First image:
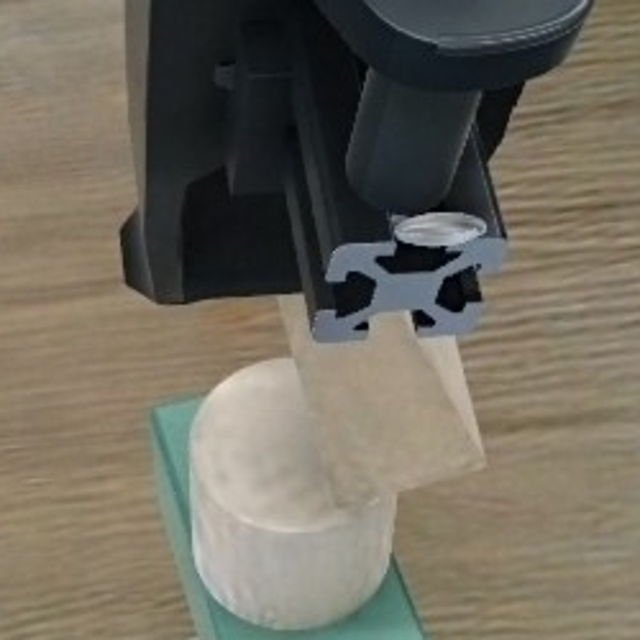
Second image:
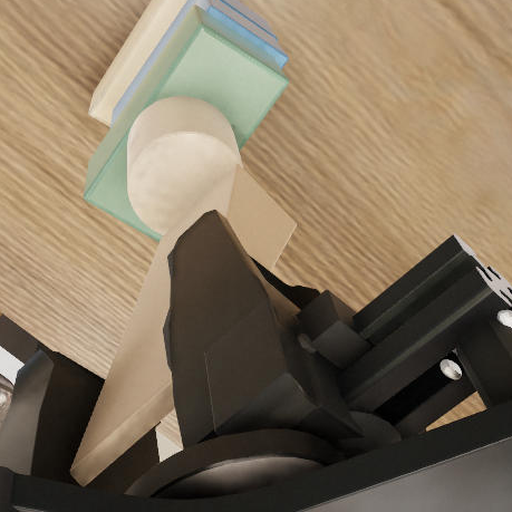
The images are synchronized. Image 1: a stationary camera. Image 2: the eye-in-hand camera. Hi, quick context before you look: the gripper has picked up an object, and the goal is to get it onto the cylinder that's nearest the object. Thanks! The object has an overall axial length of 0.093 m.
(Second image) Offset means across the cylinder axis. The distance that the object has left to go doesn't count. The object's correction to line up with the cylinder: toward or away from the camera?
Toward
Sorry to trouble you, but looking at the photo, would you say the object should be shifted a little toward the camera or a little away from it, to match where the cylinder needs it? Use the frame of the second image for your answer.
toward
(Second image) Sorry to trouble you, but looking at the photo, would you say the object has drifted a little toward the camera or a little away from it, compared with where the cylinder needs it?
away
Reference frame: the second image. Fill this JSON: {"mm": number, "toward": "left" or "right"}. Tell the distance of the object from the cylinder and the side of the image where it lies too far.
{"mm": 7.6, "toward": "right"}
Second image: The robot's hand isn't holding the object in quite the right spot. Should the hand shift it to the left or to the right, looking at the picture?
It should shift it to the left.
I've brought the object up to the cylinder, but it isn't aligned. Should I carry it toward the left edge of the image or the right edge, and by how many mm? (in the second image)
The left edge, 7.6 mm
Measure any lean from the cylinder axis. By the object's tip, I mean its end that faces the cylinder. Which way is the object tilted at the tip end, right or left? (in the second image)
Right
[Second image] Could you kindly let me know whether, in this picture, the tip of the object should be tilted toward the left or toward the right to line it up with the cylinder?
The tip should be tilted toward the left.
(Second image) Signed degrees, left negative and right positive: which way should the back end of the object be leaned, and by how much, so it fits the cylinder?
+12°
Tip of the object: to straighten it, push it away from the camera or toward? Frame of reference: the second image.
Toward
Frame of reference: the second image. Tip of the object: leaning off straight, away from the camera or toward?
Away
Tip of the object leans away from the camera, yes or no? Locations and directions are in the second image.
Yes
